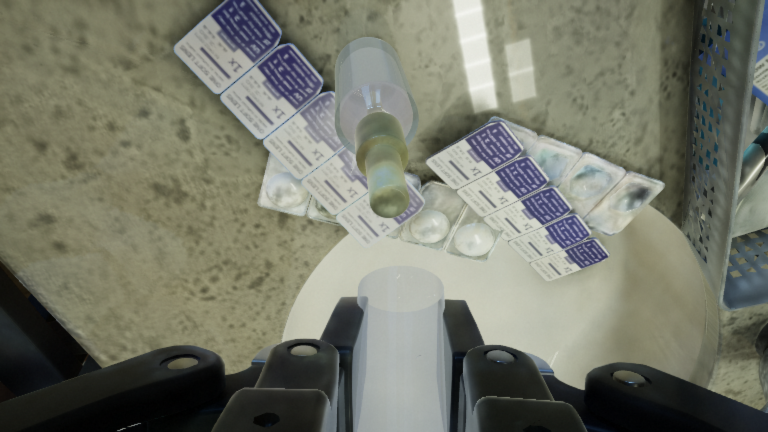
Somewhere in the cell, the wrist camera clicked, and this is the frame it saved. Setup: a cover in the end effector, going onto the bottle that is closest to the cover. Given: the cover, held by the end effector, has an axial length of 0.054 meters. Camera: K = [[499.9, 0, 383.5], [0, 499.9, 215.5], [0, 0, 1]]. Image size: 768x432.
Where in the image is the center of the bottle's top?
x=390, y=203
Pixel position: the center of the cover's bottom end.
x=400, y=290
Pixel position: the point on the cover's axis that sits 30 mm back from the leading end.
x=400, y=412
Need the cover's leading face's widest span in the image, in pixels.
86 px
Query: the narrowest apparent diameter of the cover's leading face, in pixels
46 px
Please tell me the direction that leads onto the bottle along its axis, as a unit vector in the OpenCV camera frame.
[-0.07, -0.55, 0.83]
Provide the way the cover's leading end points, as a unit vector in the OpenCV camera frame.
[0.03, -0.75, 0.66]
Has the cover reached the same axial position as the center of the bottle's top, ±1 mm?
no
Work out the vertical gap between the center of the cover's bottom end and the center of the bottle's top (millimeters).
32.6 mm
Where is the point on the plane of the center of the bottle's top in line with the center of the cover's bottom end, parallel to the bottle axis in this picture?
x=390, y=217
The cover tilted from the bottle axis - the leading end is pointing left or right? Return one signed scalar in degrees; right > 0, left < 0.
+7
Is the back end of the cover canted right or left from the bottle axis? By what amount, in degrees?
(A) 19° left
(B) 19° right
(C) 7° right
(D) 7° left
D
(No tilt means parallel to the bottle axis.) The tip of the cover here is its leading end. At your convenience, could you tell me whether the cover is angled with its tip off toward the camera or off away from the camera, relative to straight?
Toward
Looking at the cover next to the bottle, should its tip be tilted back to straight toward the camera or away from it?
Its tip should be tilted back away from the camera.
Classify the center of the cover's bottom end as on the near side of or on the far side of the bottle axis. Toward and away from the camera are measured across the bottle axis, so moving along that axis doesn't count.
far side
